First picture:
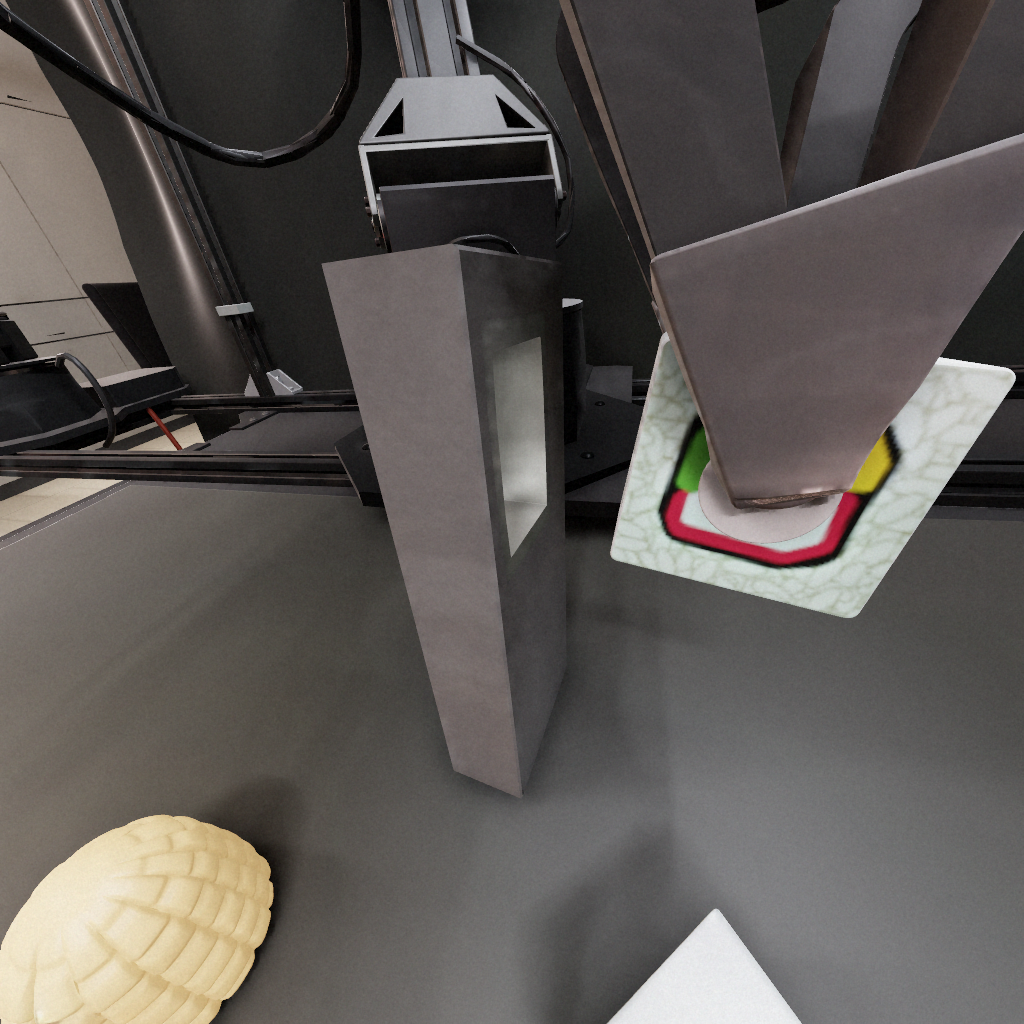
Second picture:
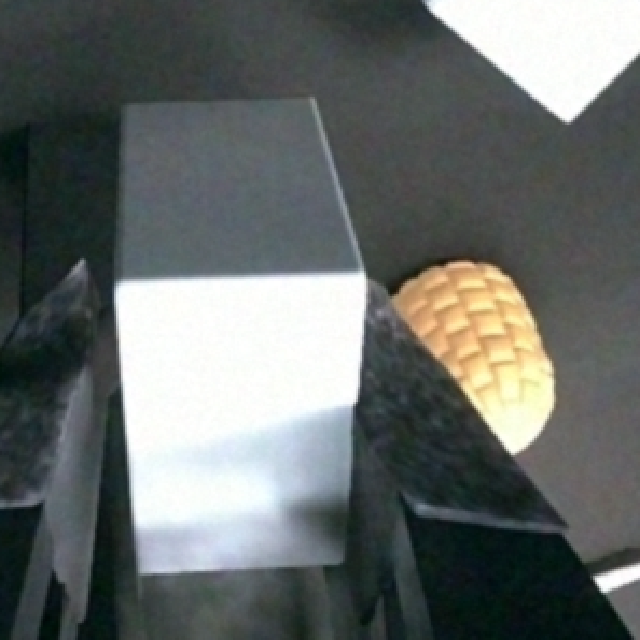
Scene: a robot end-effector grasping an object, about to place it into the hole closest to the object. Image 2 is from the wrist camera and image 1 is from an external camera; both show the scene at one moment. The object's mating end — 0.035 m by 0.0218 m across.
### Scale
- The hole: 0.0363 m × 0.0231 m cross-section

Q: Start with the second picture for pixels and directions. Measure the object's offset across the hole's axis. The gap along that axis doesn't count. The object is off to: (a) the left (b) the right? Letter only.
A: a
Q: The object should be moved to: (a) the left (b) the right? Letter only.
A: b
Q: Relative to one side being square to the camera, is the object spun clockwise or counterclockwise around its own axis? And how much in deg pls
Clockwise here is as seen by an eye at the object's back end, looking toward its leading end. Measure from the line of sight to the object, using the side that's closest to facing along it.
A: Counterclockwise, 3.5°
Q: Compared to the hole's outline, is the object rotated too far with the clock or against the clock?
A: with
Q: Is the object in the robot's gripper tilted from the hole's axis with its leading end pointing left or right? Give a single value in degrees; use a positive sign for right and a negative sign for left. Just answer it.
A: 4.9
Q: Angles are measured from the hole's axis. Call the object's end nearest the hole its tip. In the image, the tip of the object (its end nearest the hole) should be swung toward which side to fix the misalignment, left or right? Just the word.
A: left
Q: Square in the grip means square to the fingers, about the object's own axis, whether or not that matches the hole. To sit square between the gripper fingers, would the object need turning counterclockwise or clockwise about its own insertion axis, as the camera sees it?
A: Clockwise
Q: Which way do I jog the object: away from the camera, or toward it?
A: away
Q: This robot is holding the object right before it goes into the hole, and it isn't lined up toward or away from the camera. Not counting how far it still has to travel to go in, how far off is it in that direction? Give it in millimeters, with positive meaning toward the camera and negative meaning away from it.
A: +1.7 mm
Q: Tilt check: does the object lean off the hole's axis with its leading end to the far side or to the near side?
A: Near side
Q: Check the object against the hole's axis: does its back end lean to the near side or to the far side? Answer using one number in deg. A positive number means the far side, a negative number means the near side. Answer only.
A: 7.7
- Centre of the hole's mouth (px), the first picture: (525, 447)
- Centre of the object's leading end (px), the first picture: (635, 443)
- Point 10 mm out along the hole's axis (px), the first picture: (577, 450)
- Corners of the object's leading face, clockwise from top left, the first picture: (662, 329), (663, 334), (608, 559), (619, 507)
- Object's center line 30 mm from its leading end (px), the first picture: (837, 478)
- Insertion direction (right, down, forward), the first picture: [-0.92, -0.12, 0.37]
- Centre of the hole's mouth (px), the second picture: (226, 538)
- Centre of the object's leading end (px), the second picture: (229, 452)
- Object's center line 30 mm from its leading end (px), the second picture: (228, 230)
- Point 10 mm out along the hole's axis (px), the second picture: (231, 491)
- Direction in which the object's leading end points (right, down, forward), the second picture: [0.02, 0.83, 0.56]
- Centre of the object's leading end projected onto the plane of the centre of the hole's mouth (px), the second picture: (218, 549)
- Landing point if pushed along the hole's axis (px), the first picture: (527, 437)
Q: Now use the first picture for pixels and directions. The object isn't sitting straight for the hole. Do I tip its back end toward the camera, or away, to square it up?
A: Toward
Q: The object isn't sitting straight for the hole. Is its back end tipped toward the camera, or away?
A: Away
